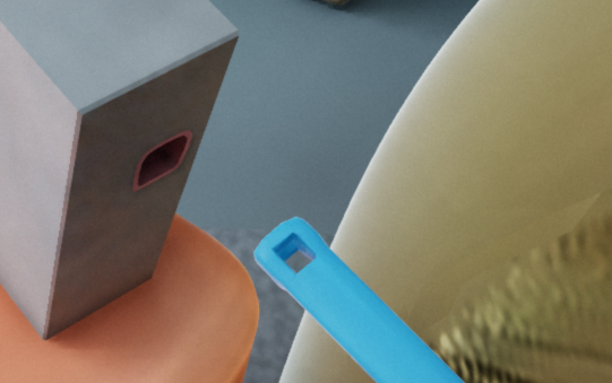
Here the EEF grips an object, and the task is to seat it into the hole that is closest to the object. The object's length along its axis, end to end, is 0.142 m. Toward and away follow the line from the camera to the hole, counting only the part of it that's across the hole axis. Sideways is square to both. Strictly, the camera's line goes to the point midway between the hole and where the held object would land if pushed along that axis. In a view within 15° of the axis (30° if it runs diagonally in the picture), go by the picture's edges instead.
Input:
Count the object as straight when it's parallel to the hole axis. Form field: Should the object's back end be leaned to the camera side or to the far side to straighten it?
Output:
The back end should be leaned 7.2° to the far side.
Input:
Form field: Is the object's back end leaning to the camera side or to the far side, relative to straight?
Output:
The back end leans 7.2° to the camera side.
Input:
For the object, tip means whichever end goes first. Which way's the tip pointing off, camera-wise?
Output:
Away from the camera.
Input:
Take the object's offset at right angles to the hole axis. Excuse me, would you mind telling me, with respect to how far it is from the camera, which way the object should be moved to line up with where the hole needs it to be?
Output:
Farther from the camera
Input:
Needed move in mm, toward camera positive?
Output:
-10.6 mm
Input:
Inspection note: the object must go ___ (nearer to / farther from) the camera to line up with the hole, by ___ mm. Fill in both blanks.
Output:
Farther from, 10.6 mm
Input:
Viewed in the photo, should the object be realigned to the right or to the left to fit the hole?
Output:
Left
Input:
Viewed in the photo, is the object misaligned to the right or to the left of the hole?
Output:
Right
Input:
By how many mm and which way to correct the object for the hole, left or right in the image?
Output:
4.7 mm left
